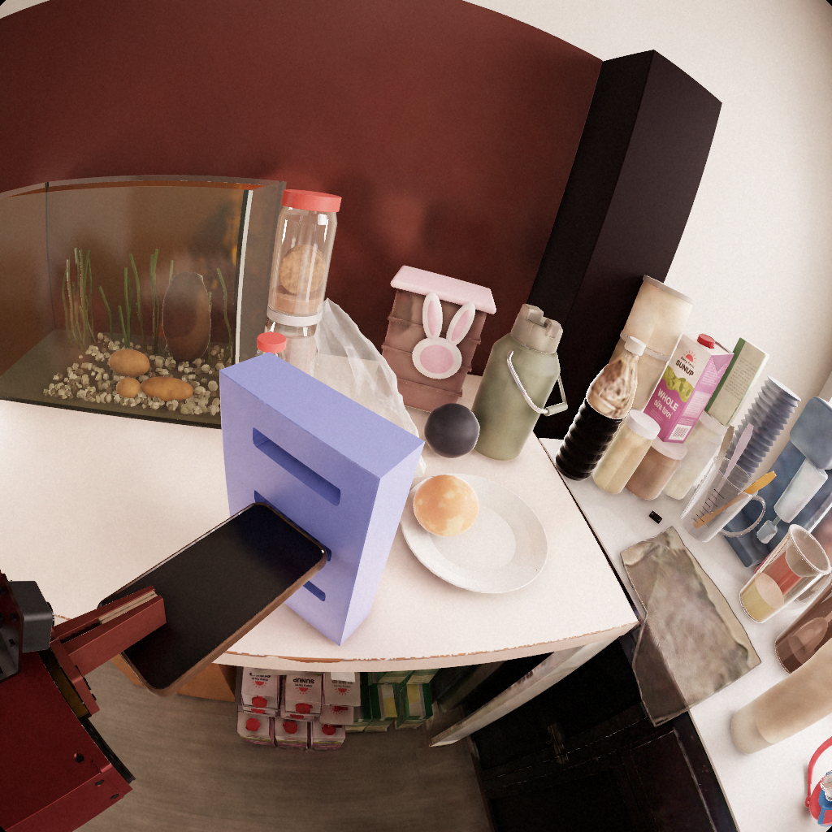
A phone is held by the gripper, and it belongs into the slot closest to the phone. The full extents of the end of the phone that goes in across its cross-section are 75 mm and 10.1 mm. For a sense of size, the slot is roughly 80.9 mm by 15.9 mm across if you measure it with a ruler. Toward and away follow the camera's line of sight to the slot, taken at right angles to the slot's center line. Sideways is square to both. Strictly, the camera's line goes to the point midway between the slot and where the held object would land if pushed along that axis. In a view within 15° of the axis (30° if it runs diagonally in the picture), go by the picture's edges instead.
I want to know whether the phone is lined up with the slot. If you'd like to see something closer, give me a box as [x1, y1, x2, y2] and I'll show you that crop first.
[40, 450, 380, 790]
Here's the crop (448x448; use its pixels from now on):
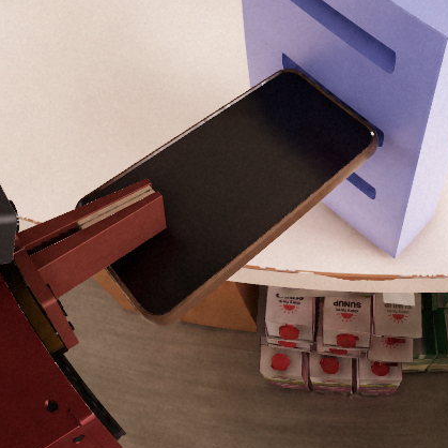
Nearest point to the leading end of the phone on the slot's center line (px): (328, 100)
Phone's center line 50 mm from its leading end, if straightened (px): (268, 153)

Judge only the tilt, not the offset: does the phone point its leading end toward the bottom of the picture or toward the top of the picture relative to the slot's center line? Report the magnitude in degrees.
Down, 0.6 deg
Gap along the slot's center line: 0.6 mm
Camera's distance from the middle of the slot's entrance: 30.7 cm
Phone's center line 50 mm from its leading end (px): (268, 152)
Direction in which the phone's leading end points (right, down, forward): [0.51, -0.35, 0.79]

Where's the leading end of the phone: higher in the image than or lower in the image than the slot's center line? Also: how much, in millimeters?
Lower, 3.3 mm

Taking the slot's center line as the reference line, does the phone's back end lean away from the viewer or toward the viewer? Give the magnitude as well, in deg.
Toward, 1.0 deg

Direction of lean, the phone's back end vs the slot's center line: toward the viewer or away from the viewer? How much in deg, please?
Toward, 1.0 deg
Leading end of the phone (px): (335, 102)
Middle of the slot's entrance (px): (329, 99)
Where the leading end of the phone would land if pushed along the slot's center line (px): (335, 102)

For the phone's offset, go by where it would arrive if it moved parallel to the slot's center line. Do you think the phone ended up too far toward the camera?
Yes
